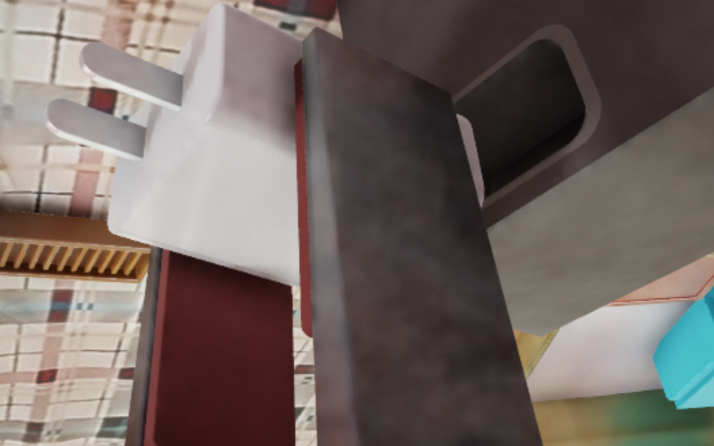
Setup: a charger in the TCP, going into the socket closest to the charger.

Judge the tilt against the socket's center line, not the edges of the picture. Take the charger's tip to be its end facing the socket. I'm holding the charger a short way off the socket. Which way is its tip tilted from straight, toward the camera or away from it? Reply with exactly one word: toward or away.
toward

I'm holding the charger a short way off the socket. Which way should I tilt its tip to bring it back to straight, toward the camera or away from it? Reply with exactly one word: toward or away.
away

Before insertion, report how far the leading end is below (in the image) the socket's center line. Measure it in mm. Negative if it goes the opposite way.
+18.4

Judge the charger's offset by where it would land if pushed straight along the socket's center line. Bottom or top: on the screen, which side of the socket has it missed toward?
bottom

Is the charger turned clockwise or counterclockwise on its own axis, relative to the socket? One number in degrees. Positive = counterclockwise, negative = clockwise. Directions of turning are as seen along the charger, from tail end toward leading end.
-1

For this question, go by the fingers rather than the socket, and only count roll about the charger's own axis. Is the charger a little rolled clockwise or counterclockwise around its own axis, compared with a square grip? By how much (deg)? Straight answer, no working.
clockwise, 1°
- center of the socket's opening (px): (486, 136)
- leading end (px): (405, 214)
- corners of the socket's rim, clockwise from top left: (402, 143), (553, 26), (594, 127), (423, 239)
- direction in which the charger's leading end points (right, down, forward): [0.82, 0.31, 0.49]
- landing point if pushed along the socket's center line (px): (451, 231)
